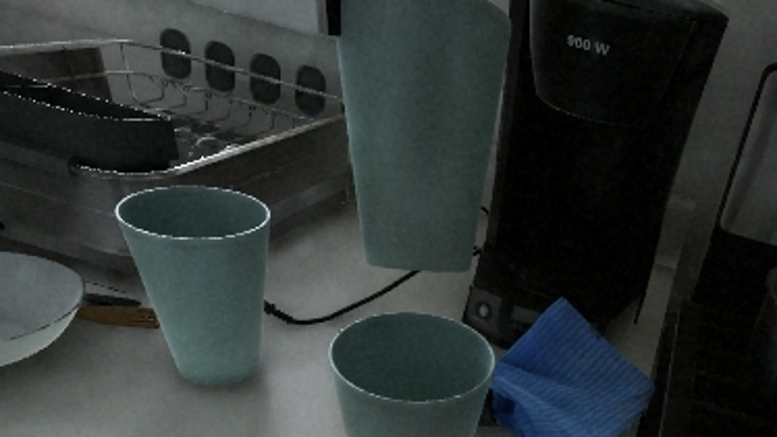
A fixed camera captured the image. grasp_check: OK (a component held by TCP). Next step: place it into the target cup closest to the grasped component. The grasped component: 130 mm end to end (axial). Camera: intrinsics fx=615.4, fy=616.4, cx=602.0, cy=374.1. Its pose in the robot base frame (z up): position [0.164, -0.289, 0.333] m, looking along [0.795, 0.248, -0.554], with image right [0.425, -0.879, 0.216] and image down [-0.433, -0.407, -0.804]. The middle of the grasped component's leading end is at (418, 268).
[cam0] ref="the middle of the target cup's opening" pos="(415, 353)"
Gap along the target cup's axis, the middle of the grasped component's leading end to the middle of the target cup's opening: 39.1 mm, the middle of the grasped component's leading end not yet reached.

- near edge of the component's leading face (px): (417, 271)
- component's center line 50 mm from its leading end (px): (420, 174)
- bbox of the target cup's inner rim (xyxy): [332, 313, 492, 400]
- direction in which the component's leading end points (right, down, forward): [-0.08, 0.98, 0.20]
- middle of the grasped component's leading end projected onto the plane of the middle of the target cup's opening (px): (415, 327)
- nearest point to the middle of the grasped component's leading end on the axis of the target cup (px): (419, 291)
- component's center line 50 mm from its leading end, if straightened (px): (423, 180)
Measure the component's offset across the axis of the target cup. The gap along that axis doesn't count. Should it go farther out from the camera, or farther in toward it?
Farther in toward the camera, 26.3 mm.
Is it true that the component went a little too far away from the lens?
Yes
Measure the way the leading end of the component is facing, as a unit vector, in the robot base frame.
[-0.30, -0.28, -0.91]
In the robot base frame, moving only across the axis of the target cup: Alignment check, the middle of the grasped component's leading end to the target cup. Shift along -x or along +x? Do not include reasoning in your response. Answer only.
-x
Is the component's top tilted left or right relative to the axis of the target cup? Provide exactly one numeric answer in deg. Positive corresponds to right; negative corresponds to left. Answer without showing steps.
-2
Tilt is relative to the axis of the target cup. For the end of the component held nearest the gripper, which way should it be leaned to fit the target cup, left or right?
right
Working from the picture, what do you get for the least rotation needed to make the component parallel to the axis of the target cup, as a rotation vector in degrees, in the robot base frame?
[16, -18, 0]
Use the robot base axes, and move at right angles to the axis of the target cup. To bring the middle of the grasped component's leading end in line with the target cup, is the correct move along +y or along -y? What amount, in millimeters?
-y, 16.9 mm
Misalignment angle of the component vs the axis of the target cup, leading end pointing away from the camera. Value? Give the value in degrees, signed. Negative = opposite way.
-24
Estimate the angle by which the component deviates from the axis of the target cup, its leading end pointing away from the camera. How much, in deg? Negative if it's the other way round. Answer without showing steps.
-24
